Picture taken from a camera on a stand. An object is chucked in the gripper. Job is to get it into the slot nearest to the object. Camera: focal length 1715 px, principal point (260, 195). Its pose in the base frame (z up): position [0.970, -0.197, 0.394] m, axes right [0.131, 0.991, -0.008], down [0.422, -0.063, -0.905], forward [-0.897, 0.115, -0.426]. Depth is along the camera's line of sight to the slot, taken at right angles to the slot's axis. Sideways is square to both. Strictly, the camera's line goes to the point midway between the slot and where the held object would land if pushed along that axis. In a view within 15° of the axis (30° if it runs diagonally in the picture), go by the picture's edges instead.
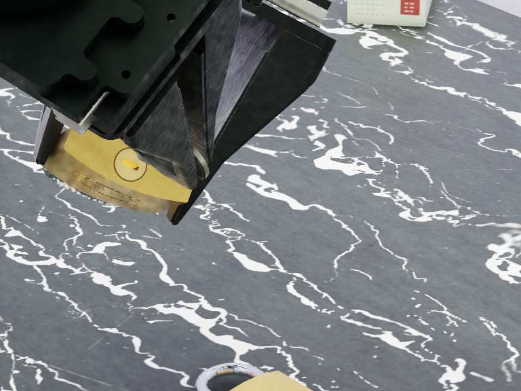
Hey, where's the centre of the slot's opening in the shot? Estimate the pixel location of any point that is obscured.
(130, 164)
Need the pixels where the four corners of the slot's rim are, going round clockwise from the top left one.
(123, 157), (140, 164), (137, 171), (121, 164)
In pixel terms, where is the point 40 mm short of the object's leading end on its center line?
(193, 152)
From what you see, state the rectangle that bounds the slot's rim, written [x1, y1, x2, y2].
[121, 157, 140, 171]
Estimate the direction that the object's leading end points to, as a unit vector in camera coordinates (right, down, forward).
[-0.48, 0.00, 0.88]
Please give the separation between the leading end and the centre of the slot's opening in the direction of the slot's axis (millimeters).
32 mm
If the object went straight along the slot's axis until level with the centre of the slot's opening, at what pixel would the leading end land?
(113, 167)
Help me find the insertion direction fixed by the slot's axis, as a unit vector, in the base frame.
[-0.84, -0.24, -0.49]
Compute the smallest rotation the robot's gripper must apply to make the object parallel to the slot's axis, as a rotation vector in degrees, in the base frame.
[5, -6, -6]
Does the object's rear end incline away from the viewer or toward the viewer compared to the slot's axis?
Away
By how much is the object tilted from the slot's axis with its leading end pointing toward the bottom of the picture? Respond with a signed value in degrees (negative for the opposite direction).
-8
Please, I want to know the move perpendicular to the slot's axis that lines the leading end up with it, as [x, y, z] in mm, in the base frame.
[-1.8, 6.1, 0.0]
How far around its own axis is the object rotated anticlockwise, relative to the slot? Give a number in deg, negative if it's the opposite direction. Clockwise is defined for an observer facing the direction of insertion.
-23
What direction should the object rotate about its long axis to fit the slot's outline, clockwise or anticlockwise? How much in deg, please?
Anticlockwise, 23°
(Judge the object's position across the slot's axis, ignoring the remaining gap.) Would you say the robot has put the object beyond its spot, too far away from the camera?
No
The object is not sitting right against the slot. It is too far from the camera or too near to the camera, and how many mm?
Too near to the camera, by 6 mm.
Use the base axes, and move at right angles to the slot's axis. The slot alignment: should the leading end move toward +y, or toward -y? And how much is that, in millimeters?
+y, 6 mm
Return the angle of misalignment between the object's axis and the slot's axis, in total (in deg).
10°
